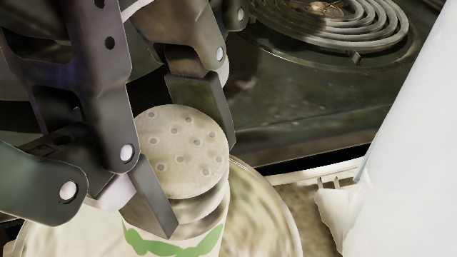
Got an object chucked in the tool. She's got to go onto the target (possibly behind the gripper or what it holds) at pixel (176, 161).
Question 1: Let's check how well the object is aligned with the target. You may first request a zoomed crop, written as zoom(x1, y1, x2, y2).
zoom(70, 27, 300, 257)
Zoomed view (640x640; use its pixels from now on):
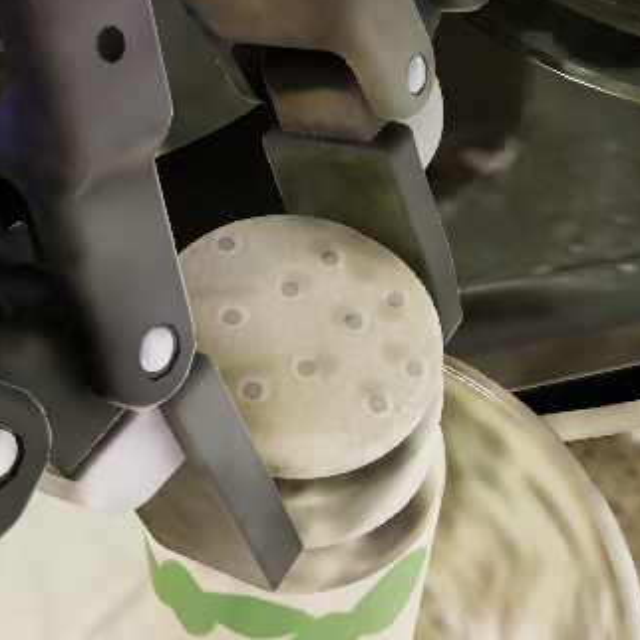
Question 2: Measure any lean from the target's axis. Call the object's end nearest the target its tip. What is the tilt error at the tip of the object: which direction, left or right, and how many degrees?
Left, 6.9°
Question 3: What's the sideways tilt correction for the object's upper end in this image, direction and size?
Left, 6.9°
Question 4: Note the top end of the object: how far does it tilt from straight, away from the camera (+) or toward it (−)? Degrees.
-10.5°
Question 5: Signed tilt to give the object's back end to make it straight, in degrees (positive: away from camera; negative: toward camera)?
+10.5°
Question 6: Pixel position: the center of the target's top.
[297, 373]
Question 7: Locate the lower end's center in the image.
[295, 347]
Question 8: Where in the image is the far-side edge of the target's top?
[299, 271]
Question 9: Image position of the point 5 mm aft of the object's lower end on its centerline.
[300, 327]
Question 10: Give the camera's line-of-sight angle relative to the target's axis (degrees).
40.9 deg
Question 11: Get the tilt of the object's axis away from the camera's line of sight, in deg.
32.5 deg
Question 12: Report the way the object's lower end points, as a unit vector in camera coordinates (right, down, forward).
[-0.24, 0.57, 0.78]
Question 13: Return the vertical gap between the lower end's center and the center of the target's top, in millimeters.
4.9 mm
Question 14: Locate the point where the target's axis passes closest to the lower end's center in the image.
[297, 349]
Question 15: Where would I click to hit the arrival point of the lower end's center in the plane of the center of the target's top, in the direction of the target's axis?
[294, 371]
